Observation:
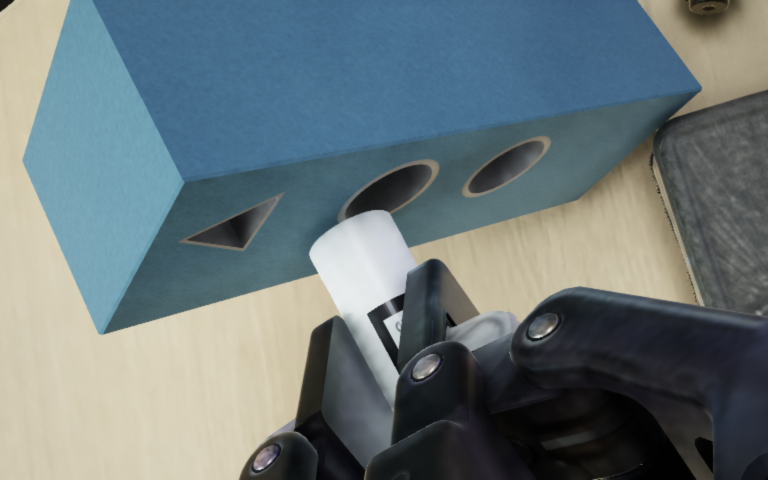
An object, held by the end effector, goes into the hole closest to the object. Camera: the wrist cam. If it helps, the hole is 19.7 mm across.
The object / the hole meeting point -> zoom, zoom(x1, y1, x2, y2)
zoom(180, 60, 490, 370)
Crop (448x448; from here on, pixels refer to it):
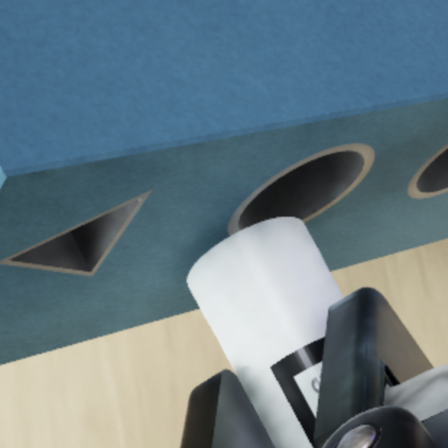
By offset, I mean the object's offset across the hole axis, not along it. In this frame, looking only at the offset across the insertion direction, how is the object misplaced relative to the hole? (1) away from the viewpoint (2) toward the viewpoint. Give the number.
1
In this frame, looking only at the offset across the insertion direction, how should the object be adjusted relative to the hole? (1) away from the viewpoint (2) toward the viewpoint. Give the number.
2
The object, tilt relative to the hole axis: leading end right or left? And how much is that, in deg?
right, 1 degree
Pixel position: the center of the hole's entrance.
[301, 193]
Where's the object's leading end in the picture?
[244, 251]
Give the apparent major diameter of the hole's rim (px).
144 px
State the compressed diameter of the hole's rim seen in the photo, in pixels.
48 px
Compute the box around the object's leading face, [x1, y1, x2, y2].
[185, 214, 302, 286]
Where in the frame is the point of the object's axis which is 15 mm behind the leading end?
[294, 344]
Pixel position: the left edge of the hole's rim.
[239, 229]
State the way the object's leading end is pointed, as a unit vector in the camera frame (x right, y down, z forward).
[-0.46, -0.84, 0.30]
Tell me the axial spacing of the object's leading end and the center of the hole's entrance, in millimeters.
2 mm
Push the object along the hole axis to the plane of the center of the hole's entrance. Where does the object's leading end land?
[236, 238]
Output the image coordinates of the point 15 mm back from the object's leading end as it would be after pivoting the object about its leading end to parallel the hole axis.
[296, 343]
